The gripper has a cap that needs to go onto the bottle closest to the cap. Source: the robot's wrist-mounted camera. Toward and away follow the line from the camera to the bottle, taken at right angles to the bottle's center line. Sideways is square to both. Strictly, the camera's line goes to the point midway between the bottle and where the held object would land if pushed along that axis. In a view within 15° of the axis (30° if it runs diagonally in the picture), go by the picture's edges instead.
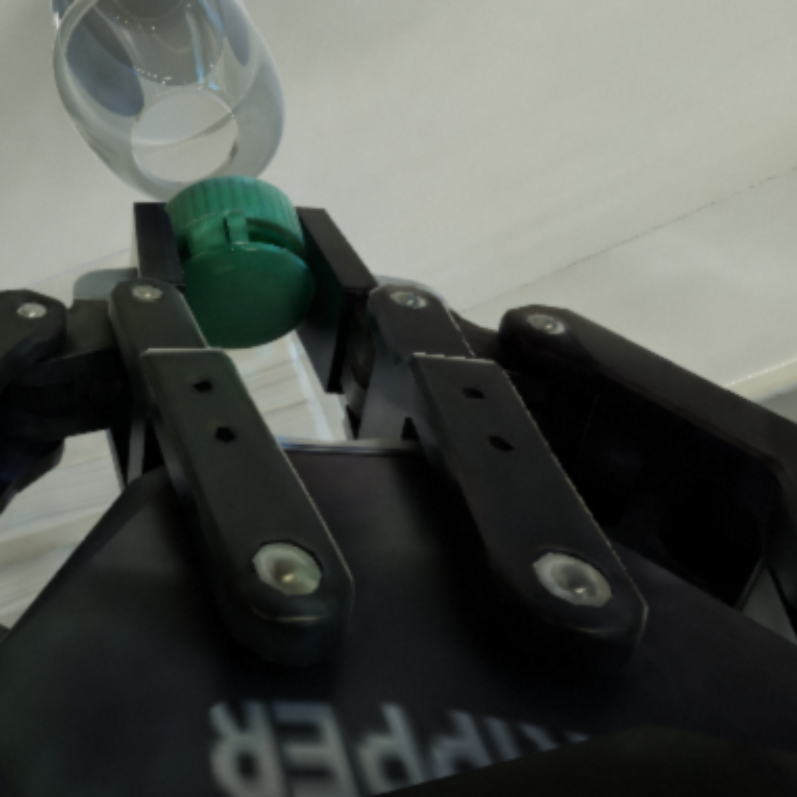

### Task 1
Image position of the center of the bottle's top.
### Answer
(183, 135)
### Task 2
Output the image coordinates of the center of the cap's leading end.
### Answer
(225, 230)
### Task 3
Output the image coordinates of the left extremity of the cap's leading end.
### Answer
(156, 246)
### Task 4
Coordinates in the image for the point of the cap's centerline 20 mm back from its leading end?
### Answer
(239, 300)
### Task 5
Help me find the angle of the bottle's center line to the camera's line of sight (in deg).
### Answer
25°
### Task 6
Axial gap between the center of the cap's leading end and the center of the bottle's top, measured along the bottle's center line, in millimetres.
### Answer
18.9 mm
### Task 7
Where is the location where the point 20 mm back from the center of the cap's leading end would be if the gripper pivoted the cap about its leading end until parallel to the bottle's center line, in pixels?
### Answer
(242, 284)
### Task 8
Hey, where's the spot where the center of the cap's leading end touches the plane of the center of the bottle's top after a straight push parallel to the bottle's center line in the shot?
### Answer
(211, 188)
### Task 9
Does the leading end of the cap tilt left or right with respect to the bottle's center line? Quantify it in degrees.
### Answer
right, 4°
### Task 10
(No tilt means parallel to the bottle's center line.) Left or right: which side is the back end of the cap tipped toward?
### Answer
Left
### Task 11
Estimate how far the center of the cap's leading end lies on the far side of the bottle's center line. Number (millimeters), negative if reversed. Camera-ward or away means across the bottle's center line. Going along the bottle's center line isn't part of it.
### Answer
15.2
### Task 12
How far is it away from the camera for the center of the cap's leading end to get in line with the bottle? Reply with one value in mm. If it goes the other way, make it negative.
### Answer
-15.2
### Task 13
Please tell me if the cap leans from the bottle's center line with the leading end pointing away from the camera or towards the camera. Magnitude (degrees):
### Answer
towards, 10°
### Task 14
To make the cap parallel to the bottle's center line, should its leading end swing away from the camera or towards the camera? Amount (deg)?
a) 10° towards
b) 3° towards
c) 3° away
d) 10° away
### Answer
d
